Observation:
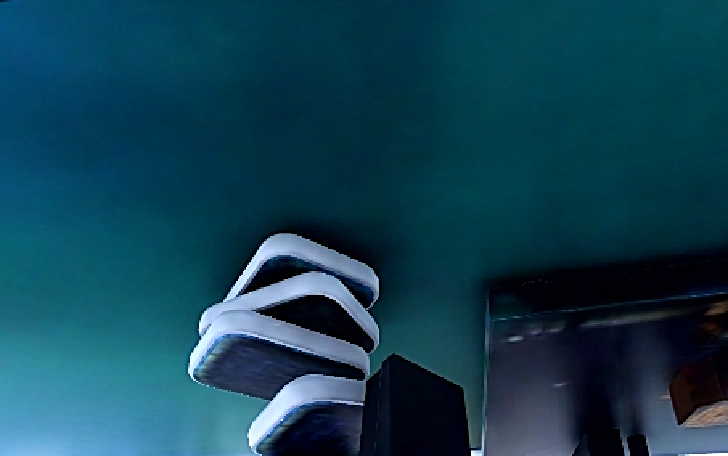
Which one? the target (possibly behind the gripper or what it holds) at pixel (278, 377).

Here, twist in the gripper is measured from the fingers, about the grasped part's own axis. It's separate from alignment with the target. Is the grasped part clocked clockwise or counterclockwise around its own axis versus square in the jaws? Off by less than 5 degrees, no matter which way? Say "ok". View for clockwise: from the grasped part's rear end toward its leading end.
ok

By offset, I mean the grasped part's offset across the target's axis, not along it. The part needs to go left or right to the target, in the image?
Left

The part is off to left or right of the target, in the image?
Right

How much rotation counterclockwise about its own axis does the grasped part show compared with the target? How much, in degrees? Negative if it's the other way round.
-1

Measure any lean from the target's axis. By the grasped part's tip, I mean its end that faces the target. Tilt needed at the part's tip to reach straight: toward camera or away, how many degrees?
Toward, 3°

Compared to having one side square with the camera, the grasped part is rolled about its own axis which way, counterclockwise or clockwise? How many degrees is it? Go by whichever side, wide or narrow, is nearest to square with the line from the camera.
Clockwise, 35 degrees

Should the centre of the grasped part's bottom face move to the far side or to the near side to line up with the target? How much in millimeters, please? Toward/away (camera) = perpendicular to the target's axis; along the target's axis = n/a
Far side, 2.6 mm

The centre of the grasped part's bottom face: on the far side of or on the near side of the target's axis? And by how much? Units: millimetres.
Near side, 2.6 mm
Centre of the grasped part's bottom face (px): (339, 402)
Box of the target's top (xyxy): [189, 333, 365, 410]
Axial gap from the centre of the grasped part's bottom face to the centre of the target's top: 8.4 mm
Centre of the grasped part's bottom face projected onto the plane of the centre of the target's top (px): (340, 376)
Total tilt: 10 degrees
